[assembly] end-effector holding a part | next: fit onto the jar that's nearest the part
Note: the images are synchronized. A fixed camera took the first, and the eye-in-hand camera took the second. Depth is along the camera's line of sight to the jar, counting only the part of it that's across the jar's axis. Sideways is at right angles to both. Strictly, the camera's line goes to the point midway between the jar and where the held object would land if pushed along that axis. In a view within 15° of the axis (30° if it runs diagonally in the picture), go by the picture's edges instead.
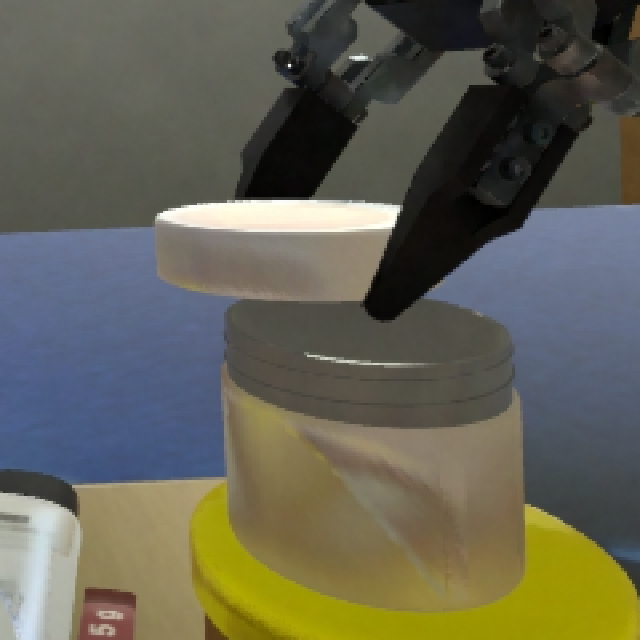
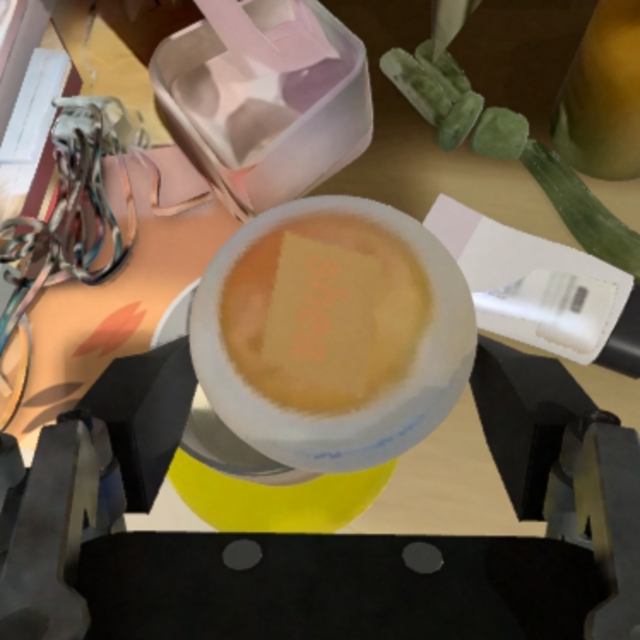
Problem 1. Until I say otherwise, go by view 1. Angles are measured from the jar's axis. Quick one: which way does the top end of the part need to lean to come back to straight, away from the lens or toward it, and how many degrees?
Toward the lens, 4°

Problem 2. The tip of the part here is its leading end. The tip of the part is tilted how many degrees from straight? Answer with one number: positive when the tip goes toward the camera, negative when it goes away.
+4°

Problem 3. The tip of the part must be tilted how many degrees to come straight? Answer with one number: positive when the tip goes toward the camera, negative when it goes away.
-4°

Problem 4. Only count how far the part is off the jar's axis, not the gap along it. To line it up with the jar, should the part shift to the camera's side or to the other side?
the camera's side

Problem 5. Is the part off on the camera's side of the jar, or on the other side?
the other side

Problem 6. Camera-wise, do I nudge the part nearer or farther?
nearer

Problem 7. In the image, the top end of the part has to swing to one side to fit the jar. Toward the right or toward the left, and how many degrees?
Toward the right, 2°

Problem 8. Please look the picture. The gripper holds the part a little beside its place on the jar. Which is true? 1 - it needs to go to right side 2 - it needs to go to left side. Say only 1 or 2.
1

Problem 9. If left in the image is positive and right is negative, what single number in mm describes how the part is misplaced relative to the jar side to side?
+14.7 mm

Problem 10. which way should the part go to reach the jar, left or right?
right
